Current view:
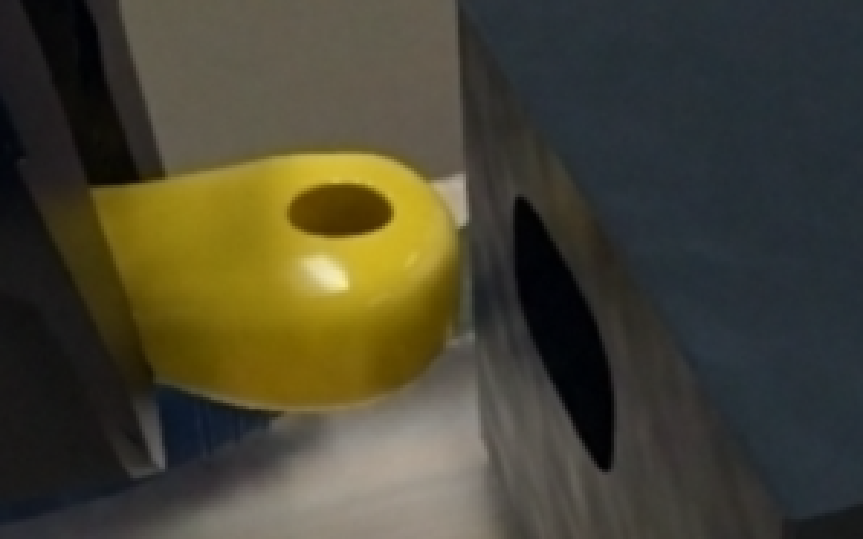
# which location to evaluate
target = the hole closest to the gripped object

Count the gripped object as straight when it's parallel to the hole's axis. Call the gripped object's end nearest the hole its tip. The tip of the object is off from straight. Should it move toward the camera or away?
away

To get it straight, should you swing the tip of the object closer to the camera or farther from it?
farther

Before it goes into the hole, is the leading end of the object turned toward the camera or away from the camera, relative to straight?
toward

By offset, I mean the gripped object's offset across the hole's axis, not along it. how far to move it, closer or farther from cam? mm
closer, 3.1 mm

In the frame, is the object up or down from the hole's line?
It's up from the line in the frame.

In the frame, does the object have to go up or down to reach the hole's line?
It has to go down in the frame.

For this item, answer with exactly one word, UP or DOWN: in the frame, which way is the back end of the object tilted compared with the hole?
UP
